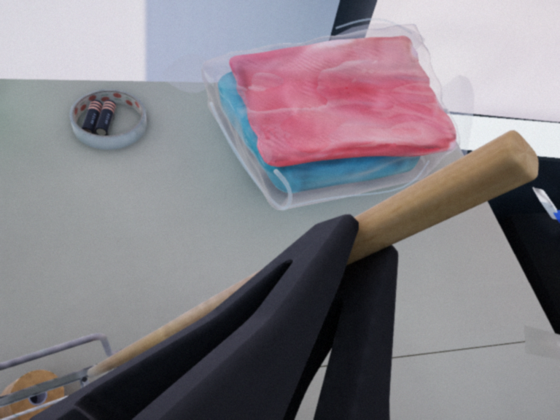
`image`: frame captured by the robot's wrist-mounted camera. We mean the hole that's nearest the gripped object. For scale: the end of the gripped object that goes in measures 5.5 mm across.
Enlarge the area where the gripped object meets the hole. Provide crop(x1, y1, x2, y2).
crop(10, 290, 140, 420)
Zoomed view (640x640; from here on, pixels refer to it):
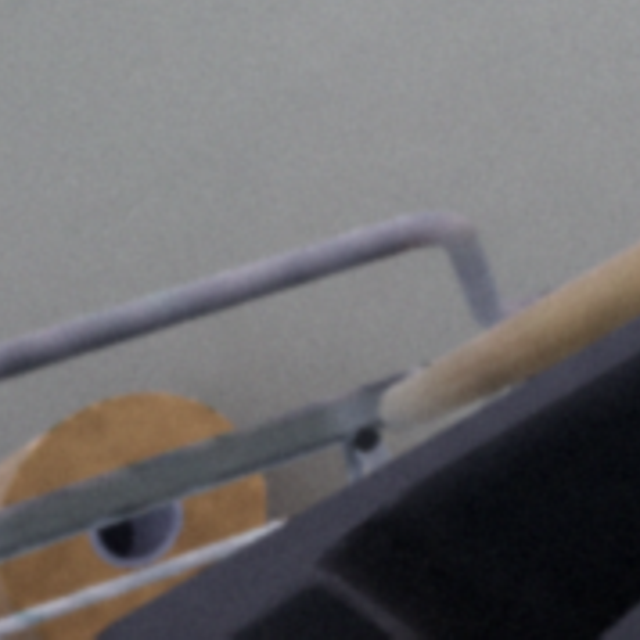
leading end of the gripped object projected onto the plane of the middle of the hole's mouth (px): (144, 532)
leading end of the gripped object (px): (402, 407)
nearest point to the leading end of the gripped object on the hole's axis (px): (391, 392)
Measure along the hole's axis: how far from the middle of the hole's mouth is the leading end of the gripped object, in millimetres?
Unclear from nearly end-on: probably 87 to 126 mm. A look from the side would help.
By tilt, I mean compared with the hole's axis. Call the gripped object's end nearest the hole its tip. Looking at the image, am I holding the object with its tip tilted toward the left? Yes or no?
No
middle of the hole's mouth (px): (136, 521)
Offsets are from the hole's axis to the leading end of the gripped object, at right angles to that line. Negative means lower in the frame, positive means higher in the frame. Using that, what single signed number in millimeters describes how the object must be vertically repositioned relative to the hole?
+1.3 mm
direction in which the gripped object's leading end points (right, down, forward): [-0.57, 0.39, 0.72]
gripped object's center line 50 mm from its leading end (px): (561, 326)
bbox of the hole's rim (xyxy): [97, 483, 174, 559]
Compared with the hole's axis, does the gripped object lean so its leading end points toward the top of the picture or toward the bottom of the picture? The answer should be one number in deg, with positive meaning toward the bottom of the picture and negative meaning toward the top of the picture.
-1.4
